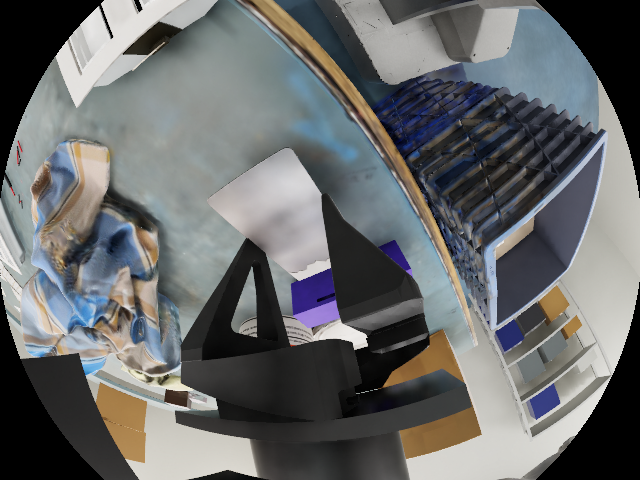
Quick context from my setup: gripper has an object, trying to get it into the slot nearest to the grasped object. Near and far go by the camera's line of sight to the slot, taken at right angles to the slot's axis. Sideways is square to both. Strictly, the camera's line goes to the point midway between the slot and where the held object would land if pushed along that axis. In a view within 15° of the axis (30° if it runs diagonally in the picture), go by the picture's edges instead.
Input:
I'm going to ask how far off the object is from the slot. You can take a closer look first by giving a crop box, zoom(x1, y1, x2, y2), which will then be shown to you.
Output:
zoom(140, 100, 410, 370)
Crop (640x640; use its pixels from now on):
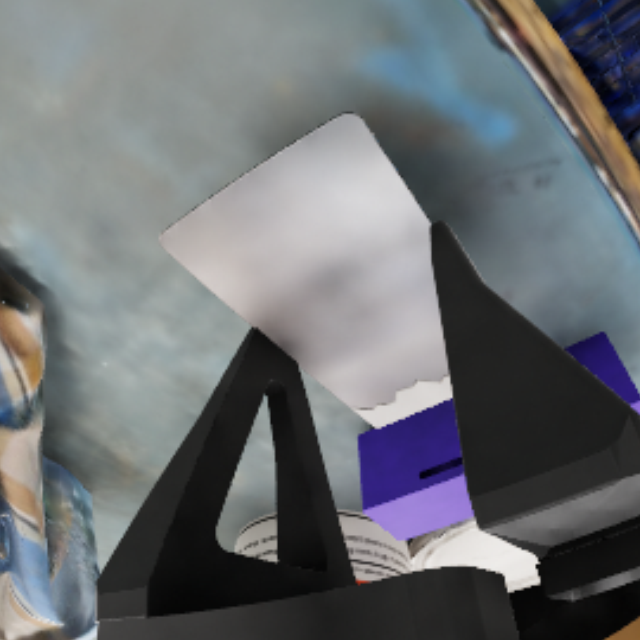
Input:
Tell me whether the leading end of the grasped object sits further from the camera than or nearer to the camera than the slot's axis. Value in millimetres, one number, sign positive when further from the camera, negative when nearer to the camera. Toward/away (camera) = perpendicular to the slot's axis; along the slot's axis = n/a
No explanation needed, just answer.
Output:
0
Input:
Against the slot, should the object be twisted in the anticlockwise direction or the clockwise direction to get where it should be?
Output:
anticlockwise
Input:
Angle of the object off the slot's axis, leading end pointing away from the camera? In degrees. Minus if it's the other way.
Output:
6
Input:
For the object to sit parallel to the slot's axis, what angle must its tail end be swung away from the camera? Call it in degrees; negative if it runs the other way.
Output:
6
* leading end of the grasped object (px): (445, 398)
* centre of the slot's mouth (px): (484, 451)
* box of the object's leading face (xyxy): [376, 363, 520, 429]
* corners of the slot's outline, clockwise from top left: (418, 472), (551, 419), (554, 427), (419, 480)
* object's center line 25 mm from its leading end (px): (407, 357)
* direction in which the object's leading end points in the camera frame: [0.44, 0.54, 0.71]
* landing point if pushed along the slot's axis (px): (483, 452)
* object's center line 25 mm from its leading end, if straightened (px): (410, 346)
